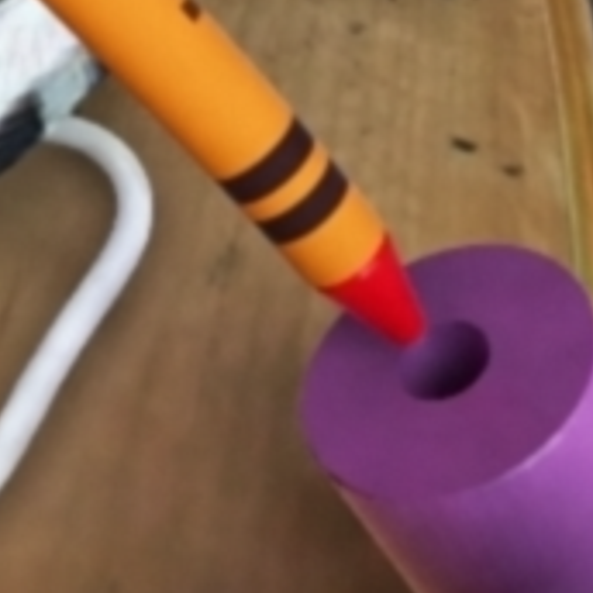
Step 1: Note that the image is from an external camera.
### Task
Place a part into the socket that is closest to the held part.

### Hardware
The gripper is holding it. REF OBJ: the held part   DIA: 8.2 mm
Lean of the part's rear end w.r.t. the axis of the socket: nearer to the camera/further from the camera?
further
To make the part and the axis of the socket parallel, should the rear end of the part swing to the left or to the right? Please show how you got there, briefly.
Leading end at (412,334)
30 mm back along its center line: (197,84)
If it were straight, that would be at (248,65)
The difference has a component of 54.2 px to the left
At about 13.62 px/mm, that's 54.2 / 13.62 = 4.0 mm
Its rear end leans asin(4.0 / 30) = 8° that way, so its leading end points to the right
Answer: right
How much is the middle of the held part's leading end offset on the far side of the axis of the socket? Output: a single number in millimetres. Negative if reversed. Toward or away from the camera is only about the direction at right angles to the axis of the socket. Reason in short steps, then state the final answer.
Leading end at (412,334), socket at (443,359)
Gap along the axis ≈ 2.4 mm
Pushed straight in, it lands at (421,351)
Its miss has a component of 18.1 px further from the camera
Scale that way ≈ 7.85 px/mm
Offset = 18.1 / 7.85 = 2.3 mm
Answer: 2.3
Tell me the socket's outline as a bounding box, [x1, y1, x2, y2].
[397, 321, 490, 401]
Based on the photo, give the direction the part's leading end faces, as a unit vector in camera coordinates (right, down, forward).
[0.68, 0.60, 0.42]
